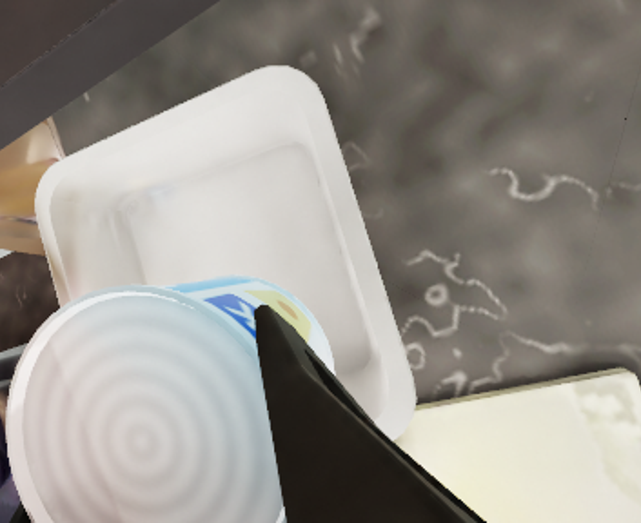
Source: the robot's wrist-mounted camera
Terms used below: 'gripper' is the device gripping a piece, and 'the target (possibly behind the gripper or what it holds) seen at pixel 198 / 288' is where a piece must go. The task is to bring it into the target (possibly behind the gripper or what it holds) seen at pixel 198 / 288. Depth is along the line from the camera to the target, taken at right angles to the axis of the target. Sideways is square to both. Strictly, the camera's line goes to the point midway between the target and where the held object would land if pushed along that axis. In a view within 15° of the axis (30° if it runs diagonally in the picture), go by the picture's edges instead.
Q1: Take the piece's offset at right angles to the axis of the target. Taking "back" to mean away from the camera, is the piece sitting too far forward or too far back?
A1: too far forward

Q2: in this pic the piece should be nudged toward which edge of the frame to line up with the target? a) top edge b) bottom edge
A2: a

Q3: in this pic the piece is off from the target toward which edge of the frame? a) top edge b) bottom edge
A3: b

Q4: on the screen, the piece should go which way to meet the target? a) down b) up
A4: b
